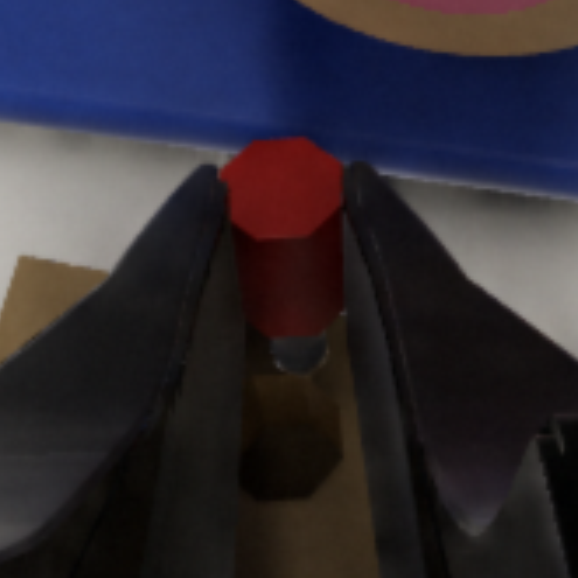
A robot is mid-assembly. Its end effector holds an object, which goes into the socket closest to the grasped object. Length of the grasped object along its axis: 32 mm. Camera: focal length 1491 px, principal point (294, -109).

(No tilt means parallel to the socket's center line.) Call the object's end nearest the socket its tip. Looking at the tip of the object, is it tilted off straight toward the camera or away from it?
Toward

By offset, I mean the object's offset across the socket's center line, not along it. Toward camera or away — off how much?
6.3 mm away from the camera.

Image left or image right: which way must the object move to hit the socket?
Image left
